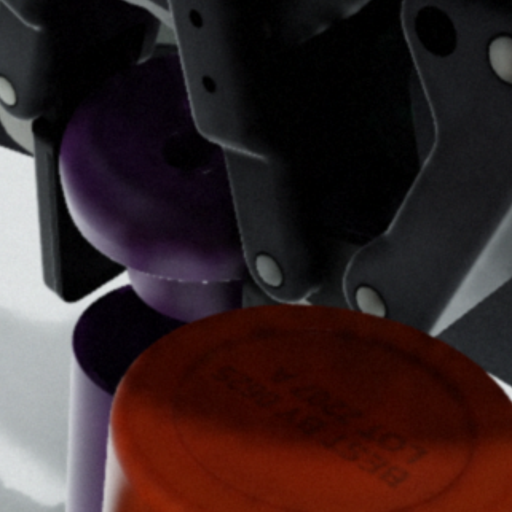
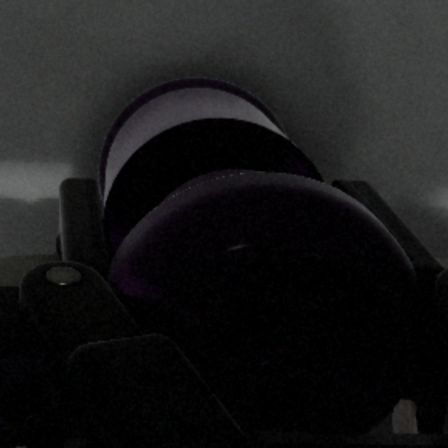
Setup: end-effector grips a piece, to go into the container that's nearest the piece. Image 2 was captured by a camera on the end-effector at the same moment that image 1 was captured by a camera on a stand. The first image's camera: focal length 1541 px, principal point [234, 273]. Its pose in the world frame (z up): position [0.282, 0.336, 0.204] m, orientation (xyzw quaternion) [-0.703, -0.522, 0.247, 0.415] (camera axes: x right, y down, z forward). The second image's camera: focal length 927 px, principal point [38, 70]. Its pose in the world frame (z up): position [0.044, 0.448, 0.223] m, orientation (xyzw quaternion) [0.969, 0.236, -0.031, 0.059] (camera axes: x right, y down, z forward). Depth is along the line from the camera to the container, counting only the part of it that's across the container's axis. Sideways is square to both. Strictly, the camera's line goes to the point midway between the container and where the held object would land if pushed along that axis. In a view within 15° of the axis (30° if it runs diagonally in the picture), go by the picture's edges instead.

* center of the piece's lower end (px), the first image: [214, 260]
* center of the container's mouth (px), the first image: [197, 342]
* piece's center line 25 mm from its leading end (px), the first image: [208, 145]
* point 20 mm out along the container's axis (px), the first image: [206, 242]
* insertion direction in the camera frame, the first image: [-0.09, 0.84, 0.53]
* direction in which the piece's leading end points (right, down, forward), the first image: [0.03, 0.70, 0.71]
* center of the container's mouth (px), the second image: [217, 232]
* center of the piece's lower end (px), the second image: [230, 247]
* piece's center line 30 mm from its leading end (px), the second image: [270, 361]
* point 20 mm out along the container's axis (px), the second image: [230, 265]
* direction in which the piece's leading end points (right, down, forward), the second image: [0.02, -0.34, 0.94]
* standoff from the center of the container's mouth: 16.1 mm
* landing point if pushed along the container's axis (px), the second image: [220, 222]
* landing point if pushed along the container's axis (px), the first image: [207, 339]
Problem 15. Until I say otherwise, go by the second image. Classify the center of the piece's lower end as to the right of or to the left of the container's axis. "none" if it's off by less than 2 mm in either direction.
none
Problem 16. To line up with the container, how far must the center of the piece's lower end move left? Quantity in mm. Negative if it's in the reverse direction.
1.1
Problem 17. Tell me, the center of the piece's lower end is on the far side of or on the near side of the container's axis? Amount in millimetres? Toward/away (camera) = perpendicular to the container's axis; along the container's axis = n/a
near side, 1.5 mm
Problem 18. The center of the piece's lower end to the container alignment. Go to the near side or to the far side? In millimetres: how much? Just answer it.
far side, 1.5 mm
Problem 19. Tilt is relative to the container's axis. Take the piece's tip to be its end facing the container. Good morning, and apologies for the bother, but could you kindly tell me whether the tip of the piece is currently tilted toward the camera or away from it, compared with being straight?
Toward
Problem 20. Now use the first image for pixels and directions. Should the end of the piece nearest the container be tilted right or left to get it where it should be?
left
